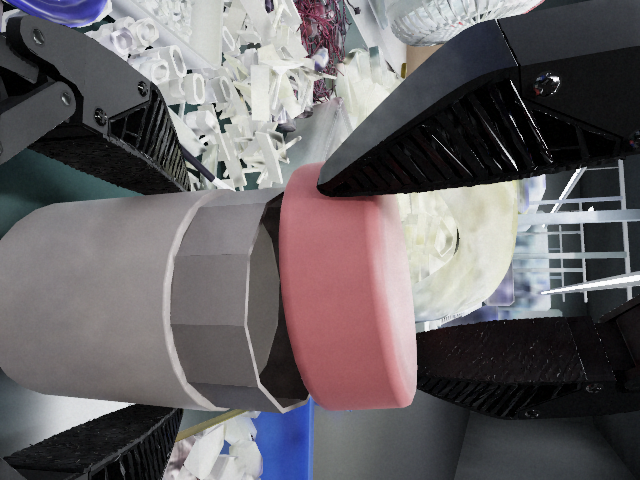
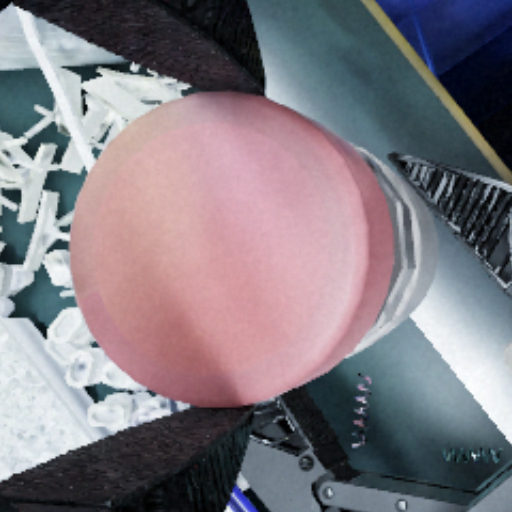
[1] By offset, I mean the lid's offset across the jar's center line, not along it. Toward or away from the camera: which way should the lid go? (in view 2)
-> Toward the camera
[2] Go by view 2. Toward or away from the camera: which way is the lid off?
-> Away from the camera
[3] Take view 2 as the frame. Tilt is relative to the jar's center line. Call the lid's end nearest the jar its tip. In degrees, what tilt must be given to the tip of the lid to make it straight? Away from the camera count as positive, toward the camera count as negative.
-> +8°
